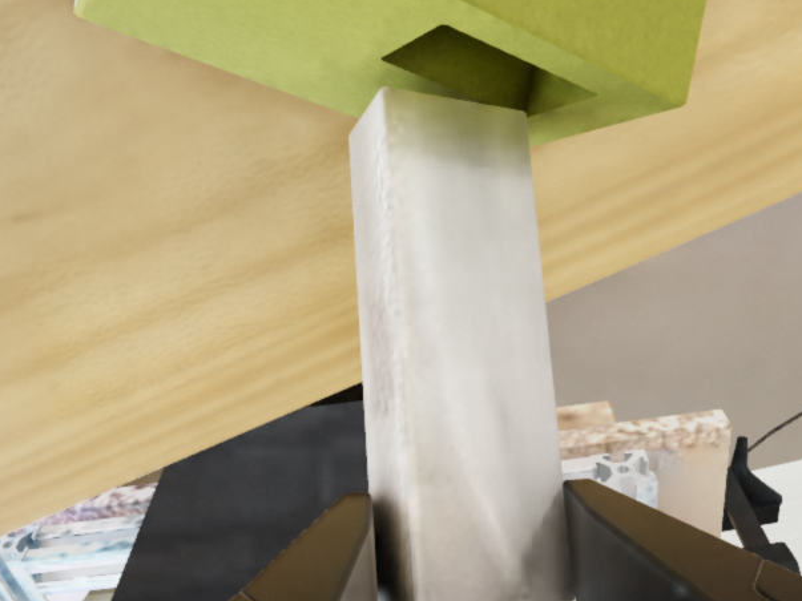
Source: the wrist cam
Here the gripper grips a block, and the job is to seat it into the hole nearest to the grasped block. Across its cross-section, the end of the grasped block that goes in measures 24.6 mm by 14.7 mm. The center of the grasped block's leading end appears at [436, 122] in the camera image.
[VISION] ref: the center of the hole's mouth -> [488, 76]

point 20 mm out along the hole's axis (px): [462, 214]

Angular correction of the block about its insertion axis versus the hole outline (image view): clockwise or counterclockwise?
clockwise

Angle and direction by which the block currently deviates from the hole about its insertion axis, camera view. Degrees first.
7° counterclockwise

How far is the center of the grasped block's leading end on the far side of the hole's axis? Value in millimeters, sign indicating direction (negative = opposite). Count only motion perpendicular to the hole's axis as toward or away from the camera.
10.7

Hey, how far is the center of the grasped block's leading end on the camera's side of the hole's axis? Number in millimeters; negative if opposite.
-10.7

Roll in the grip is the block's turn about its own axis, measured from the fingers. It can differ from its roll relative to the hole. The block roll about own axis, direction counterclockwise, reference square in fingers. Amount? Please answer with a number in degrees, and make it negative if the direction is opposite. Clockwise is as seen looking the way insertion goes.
-22
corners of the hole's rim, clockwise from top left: [379, 59], [442, 22], [599, 94], [524, 118]

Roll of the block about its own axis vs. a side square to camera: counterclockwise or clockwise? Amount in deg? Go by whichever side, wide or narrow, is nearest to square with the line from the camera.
28 degrees clockwise

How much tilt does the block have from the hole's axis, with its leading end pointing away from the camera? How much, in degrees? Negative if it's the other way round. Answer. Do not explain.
12

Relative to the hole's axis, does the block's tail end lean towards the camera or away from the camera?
towards
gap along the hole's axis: 4.2 mm
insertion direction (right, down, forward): [0.18, -0.98, -0.04]
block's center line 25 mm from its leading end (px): [447, 273]

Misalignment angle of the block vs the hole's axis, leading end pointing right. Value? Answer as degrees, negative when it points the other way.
-14
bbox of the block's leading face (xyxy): [347, 83, 527, 154]
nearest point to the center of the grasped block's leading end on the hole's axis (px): [483, 105]
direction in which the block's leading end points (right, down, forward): [-0.06, -0.98, 0.17]
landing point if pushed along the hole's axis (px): [440, 96]
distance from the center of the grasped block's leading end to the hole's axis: 12.6 mm
